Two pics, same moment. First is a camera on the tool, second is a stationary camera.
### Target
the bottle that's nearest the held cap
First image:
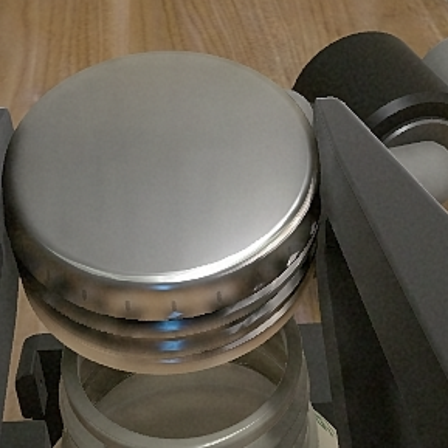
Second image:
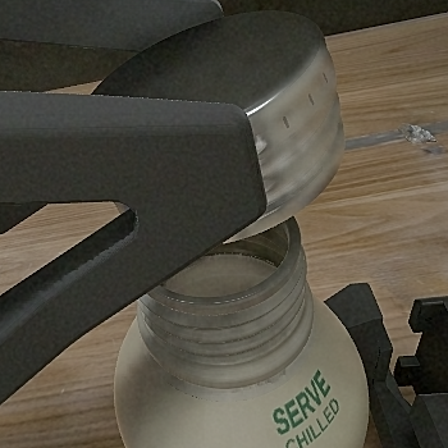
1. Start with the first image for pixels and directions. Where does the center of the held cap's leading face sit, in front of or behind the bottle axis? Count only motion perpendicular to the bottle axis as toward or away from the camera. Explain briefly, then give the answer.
The first image: bottom at [169, 238], bottle at [182, 344]
The second image: bottom at [221, 161], bottle at [211, 235]
Let g be the gap along the axis, d the offset away from the first image's camera, and s the offset to the right in the first image
s ≈ -0.5 mm
In the first image it looks 13.5 mm out along the axis: 0.66 g + 0.76 d = 13.5
In the second image it looks 3.8 mm across the axis (right is positive): 1.0 d + 0.03 s = 3.8
Solving: g = 16.1 mm, d = 3.8 mm
Answer: behind
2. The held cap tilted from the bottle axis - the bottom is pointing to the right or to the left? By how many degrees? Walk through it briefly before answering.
Bottom at [169, 238]
10 mm back along its center line: [164, 189]
If it were straight, that would be at [164, 178]
The difference has a component of 0.0 px to the left
At about 8.16 px/mm, that's 0.0 / 8.16 = 0.0 mm
Its top leans asin(0.0 / 10) = 0° that way
Answer: 0°
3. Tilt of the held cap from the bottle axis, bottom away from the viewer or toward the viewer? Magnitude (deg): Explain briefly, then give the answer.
Bottom at [169, 238]
10 mm back along its center line: [164, 189]
If it were straight, that would be at [164, 178]
The difference has a component of 9.6 px toward the viewer
At about 5.12 px/mm, that's 9.6 / 5.12 = 1.9 mm
Its top leans asin(1.9 / 10) = 11° that way, so its bottom points away from the viewer
Answer: away, 11°
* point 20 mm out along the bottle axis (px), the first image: [172, 236]
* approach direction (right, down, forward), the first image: [0.03, 0.82, 0.57]
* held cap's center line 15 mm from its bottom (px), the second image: [193, 82]
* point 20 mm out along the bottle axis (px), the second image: [196, 147]
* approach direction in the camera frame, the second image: [0.19, 0.75, 0.64]
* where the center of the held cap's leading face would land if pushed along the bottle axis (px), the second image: [230, 230]
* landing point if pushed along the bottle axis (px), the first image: [177, 324]
